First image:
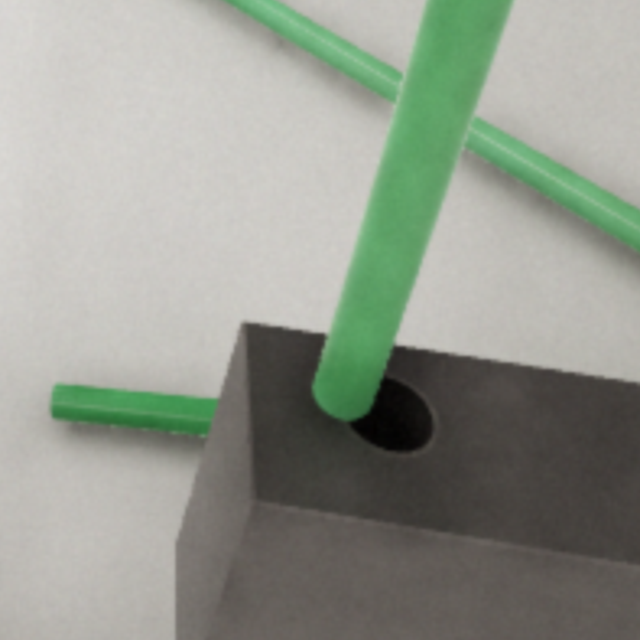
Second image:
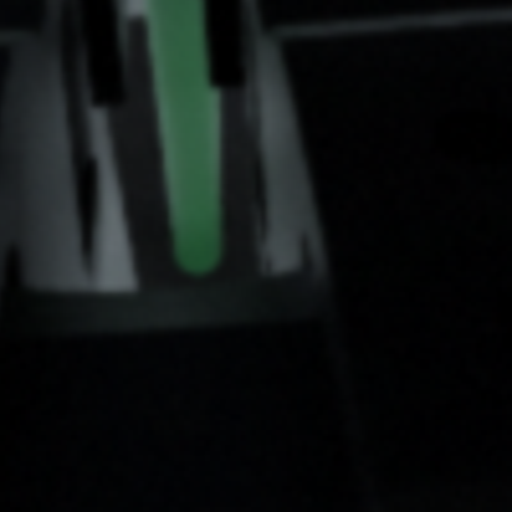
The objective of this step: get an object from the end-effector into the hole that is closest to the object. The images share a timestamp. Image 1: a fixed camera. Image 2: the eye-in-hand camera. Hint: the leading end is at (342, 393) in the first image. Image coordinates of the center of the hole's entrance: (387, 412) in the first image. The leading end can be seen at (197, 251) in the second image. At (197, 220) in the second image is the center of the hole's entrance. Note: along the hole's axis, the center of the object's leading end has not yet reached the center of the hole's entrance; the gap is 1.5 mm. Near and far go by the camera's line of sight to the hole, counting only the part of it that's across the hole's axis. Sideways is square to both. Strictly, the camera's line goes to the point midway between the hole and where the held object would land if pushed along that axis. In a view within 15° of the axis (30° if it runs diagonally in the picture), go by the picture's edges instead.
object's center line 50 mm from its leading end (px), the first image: (426, 130)
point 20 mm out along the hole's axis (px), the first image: (431, 308)
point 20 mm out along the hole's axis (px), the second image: (177, 180)
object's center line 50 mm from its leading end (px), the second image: (190, 162)
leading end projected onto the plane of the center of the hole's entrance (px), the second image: (199, 254)
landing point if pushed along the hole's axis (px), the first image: (340, 400)

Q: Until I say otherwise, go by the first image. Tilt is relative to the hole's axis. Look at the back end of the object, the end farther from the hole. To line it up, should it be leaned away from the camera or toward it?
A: Away

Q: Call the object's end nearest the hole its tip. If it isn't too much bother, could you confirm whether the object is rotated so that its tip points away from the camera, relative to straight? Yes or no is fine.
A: Yes

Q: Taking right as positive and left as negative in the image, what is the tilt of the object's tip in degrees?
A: 2°

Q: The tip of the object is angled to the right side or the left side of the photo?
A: It is angled to the right side.

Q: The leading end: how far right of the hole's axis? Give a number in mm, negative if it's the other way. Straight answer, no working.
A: -5.8

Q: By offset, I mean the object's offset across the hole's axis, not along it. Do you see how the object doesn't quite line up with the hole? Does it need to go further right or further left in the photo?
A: It needs to go further right.

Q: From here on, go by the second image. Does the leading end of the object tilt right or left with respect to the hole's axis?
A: left

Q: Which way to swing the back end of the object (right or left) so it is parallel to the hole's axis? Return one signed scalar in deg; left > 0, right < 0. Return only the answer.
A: 6
